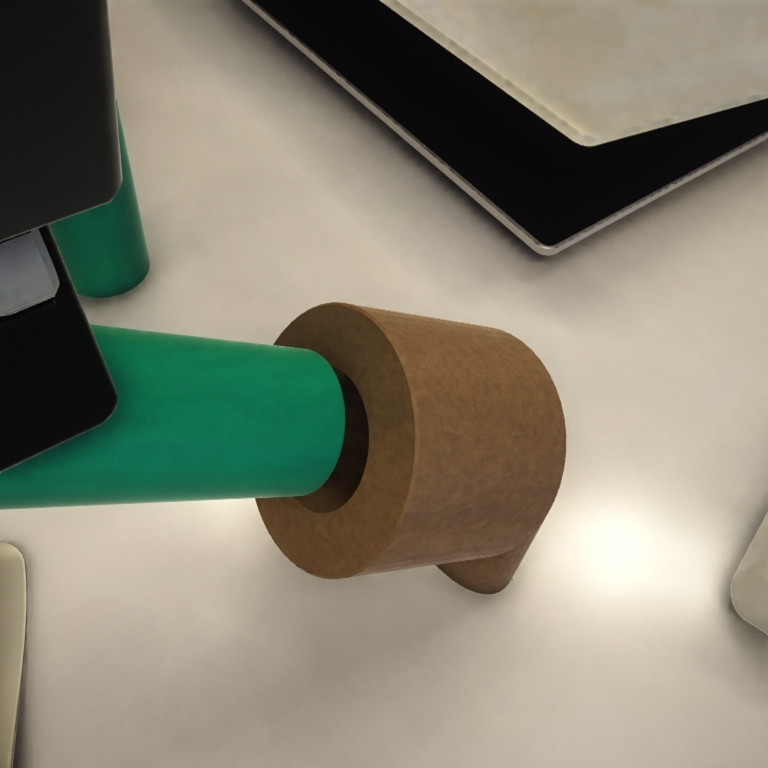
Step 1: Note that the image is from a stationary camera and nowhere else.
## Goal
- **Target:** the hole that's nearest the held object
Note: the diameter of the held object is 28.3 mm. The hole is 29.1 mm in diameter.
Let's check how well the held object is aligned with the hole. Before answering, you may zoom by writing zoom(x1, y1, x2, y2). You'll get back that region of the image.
zoom(0, 260, 370, 630)
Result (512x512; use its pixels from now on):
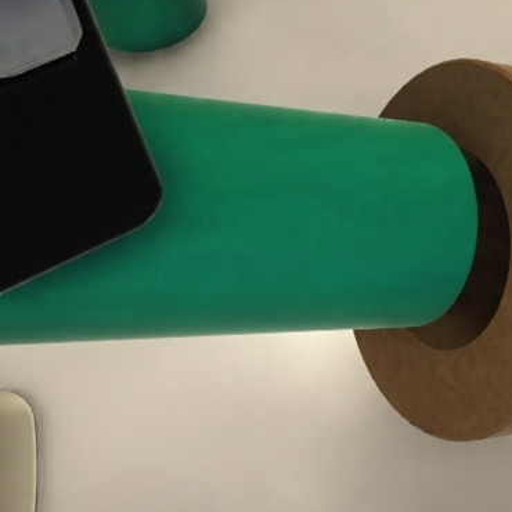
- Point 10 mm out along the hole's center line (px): [385, 246]
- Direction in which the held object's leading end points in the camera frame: [0.74, 0.06, 0.67]
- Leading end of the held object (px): [414, 224]
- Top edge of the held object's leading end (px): [417, 123]
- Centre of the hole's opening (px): [443, 247]

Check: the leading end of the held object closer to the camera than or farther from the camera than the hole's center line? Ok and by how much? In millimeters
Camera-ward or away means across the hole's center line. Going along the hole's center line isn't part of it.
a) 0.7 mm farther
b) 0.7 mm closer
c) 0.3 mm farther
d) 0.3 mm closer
b
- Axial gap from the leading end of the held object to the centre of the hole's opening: 5.6 mm

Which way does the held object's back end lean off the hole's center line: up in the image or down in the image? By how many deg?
0 deg
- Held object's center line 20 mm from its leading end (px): [286, 219]
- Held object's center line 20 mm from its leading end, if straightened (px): [286, 220]
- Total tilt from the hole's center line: 0 deg
